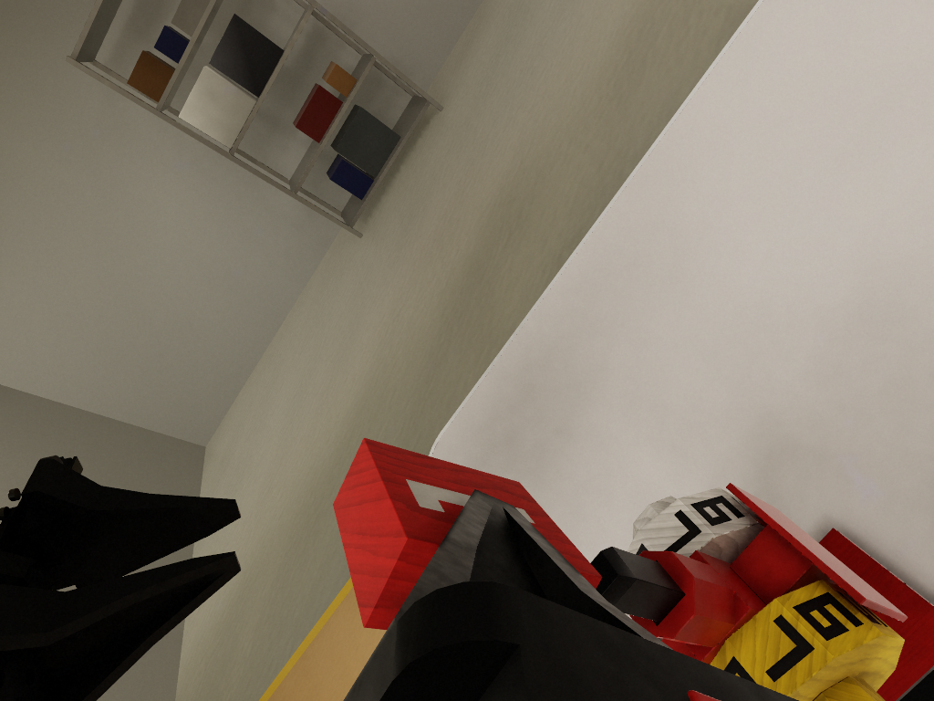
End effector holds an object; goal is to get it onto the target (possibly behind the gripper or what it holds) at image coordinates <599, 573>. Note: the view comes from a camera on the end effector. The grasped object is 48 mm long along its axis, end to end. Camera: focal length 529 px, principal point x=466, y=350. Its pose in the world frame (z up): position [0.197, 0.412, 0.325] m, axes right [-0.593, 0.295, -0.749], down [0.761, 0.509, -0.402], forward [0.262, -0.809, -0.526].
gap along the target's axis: 25 mm

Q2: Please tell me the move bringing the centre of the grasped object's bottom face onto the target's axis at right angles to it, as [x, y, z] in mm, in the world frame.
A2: [0.0, 0.1, 0.0]

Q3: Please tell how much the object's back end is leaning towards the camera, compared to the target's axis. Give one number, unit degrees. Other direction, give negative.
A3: -7

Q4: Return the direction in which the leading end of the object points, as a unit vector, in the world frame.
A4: [-0.12, 0.05, -0.99]

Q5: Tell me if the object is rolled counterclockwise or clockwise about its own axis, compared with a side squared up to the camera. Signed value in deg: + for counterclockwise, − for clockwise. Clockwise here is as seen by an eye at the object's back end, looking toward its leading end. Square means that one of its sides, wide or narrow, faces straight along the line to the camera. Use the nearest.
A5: -30

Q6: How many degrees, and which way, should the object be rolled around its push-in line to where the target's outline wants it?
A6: 13° clockwise.

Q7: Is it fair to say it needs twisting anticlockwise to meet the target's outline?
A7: No
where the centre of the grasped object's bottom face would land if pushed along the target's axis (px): x=599, y=573
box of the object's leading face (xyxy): [490, 481, 603, 650]
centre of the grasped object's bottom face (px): x=538, y=555

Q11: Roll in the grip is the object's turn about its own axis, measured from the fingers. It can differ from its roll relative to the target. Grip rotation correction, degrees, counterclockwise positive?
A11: -10°

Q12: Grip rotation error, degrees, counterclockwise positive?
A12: +10°

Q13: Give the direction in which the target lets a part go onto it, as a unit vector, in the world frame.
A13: [0.00, 0.00, -1.00]

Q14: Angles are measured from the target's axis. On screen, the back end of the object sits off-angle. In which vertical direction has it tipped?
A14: Down

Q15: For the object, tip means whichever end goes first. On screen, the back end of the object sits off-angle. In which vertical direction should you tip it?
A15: Up
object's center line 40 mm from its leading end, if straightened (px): x=410, y=517
